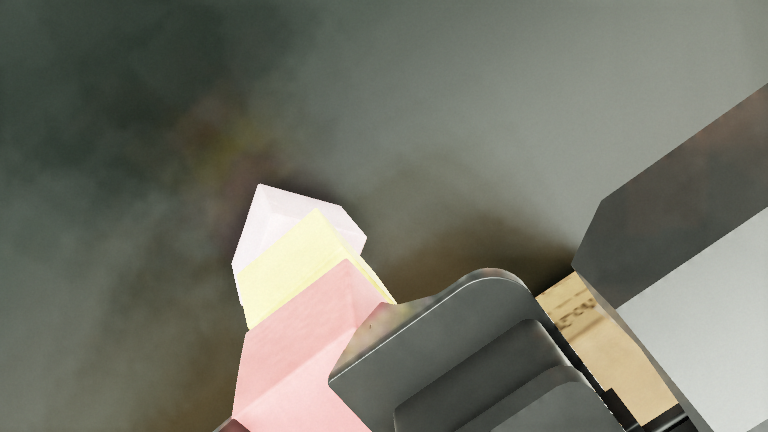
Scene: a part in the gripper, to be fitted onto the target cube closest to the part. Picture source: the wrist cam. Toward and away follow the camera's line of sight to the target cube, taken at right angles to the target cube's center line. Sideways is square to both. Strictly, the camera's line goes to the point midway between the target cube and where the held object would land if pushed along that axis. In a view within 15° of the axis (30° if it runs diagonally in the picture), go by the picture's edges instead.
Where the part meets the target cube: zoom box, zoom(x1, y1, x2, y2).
zoom(130, 122, 440, 432)
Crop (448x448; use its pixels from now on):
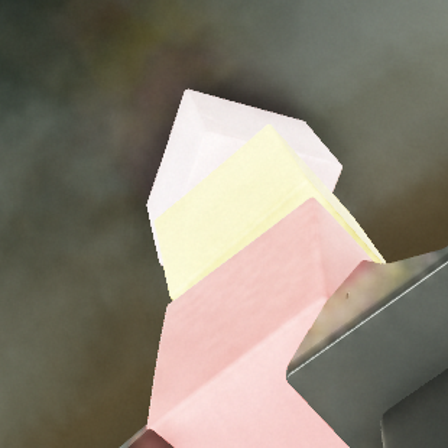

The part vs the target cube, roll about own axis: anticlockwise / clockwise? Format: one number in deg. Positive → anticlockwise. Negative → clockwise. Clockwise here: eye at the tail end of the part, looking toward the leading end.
1

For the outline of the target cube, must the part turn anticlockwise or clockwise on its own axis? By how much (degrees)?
clockwise, 1°

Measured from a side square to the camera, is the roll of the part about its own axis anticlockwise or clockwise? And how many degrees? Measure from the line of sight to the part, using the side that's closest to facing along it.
anticlockwise, 35°
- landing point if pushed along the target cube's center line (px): (291, 291)
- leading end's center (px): (300, 310)
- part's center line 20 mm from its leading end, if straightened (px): (329, 371)
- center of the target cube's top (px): (292, 292)
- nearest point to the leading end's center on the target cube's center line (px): (302, 311)
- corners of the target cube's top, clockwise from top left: (167, 297), (308, 178), (406, 288), (278, 397)
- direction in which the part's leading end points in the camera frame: [-0.12, -0.36, 0.92]

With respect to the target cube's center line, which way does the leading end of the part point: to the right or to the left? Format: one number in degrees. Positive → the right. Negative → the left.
11

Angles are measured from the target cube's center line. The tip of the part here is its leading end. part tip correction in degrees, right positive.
-11

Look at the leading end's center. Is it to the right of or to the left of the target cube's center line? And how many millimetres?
left, 0.2 mm
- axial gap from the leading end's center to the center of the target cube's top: 7.3 mm
